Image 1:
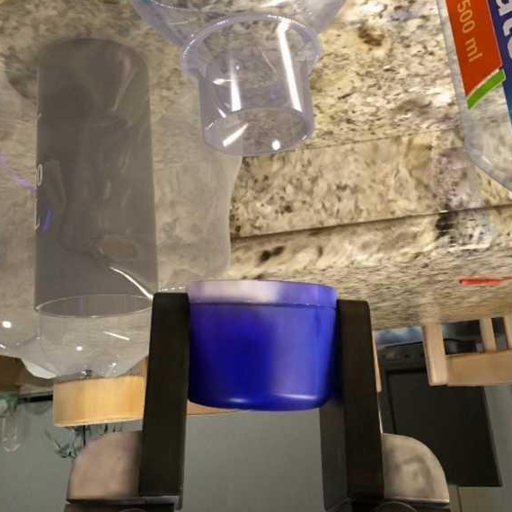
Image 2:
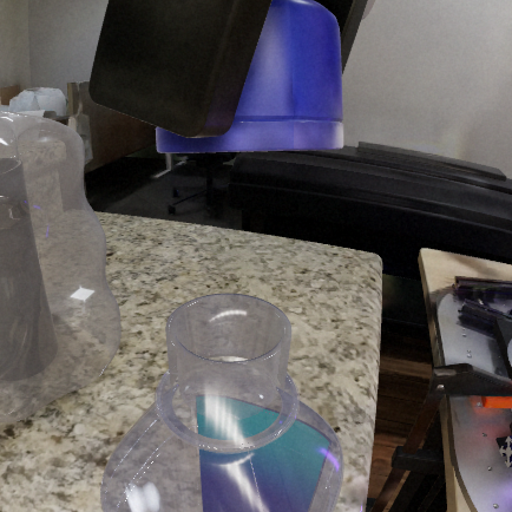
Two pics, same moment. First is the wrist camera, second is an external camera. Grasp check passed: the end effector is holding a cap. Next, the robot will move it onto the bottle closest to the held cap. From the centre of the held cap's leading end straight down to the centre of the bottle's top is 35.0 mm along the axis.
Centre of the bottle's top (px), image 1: [258, 132]
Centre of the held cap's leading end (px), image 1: [260, 286]
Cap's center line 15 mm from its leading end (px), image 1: [258, 361]
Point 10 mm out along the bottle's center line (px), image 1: [263, 174]
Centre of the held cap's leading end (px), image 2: [250, 147]
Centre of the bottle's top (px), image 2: [228, 326]
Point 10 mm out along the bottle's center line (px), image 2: [229, 282]
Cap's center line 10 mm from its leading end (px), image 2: [248, 88]
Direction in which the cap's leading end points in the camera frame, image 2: [0.03, 0.92, 0.39]
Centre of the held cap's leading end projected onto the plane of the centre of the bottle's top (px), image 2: [242, 321]
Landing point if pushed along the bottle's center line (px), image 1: [246, 130]

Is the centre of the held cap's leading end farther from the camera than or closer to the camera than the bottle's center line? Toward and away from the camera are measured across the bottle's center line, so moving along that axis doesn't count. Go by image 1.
Closer

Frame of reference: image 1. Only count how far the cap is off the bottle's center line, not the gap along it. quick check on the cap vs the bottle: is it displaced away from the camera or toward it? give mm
toward the camera, 1.8 mm

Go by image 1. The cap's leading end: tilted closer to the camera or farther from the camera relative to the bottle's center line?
Closer

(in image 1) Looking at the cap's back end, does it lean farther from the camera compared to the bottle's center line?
Yes

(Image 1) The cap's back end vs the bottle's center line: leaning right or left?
Left

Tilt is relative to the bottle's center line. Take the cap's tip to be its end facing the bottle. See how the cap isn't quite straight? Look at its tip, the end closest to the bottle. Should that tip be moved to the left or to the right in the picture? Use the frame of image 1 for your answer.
Left

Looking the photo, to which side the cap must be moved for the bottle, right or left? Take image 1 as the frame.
Right

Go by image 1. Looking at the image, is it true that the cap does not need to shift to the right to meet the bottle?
No

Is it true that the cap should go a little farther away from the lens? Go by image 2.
No

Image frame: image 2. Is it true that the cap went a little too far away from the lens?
Yes
